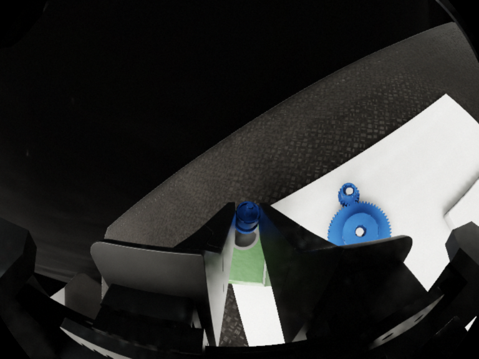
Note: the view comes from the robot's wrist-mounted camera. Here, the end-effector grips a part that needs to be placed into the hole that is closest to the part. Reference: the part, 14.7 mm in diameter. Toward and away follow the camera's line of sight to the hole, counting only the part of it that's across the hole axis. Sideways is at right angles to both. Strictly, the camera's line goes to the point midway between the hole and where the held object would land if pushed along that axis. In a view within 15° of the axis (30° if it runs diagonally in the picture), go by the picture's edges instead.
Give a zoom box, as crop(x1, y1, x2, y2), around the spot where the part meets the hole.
crop(190, 180, 300, 290)
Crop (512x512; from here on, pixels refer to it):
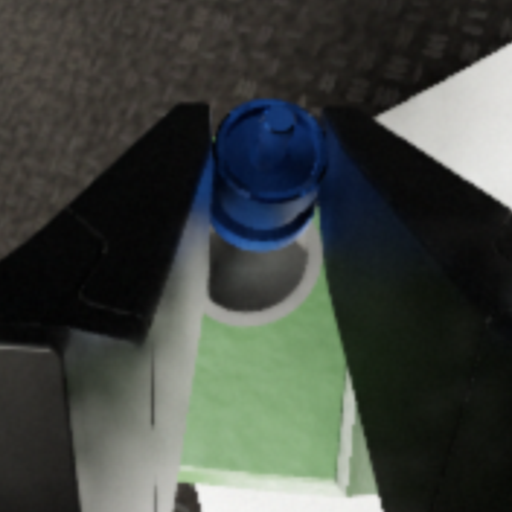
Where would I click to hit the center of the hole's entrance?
(249, 257)
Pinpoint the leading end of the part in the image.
(258, 199)
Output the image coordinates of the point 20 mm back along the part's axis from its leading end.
(277, 128)
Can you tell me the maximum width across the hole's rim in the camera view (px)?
117 px
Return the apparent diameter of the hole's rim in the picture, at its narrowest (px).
106 px
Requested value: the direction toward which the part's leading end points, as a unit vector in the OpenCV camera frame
[-0.07, 0.59, 0.81]
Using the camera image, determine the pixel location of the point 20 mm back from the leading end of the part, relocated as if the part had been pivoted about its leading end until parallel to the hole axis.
(228, 124)
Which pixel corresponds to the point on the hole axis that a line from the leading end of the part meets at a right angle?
(195, 147)
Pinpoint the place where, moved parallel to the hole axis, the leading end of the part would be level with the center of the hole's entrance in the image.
(299, 299)
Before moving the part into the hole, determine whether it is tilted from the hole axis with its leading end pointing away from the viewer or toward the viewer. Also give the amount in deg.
Away, 8°
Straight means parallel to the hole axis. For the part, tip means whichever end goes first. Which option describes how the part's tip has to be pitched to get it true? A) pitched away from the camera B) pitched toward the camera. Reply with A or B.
B
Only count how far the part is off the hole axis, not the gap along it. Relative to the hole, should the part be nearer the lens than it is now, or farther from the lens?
Farther
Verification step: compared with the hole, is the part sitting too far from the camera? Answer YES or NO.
NO
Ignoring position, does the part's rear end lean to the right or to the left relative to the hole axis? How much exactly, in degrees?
Right, 13°
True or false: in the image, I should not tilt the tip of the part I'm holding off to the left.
True
